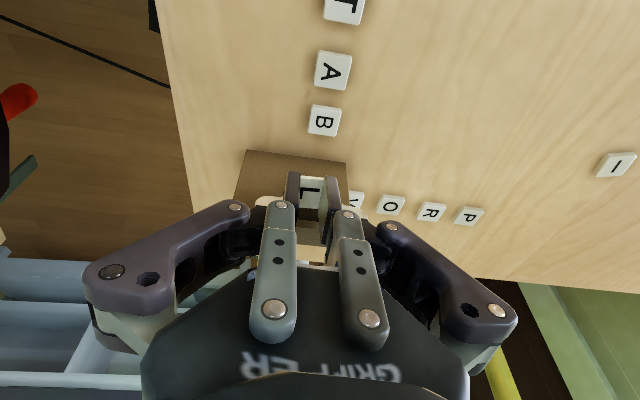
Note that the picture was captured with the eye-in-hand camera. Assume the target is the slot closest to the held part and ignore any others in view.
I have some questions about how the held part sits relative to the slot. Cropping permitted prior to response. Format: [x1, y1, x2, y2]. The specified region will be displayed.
[240, 150, 340, 250]
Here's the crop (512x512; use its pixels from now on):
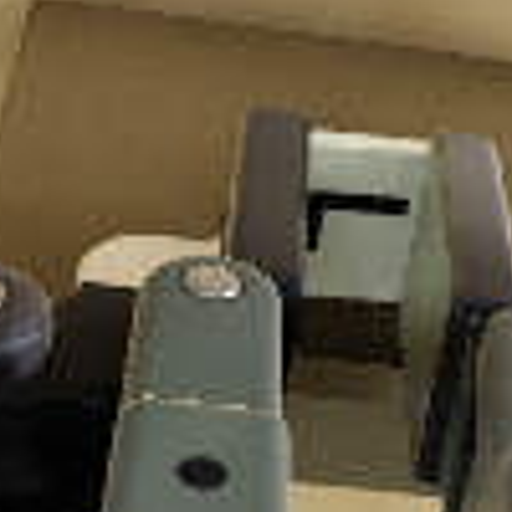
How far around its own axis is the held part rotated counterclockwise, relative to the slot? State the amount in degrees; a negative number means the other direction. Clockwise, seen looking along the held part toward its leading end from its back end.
7
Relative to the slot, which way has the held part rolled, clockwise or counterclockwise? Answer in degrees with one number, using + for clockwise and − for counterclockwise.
-7
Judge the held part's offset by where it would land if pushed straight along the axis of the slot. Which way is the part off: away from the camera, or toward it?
away
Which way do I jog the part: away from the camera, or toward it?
toward
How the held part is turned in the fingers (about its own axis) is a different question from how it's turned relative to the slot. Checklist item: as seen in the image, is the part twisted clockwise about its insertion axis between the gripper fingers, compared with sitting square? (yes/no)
No
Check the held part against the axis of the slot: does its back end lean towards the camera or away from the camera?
Away
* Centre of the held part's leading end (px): (338, 291)
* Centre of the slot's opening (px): (371, 333)
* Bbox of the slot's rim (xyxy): [263, 291, 475, 375]
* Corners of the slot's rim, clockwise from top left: (269, 291), (473, 315), (475, 375), (263, 352)
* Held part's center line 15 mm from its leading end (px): (360, 171)
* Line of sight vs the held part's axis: 64°
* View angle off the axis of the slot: 42°
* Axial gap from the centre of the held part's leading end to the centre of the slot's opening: 1.9 mm
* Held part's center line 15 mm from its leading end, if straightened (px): (357, 197)
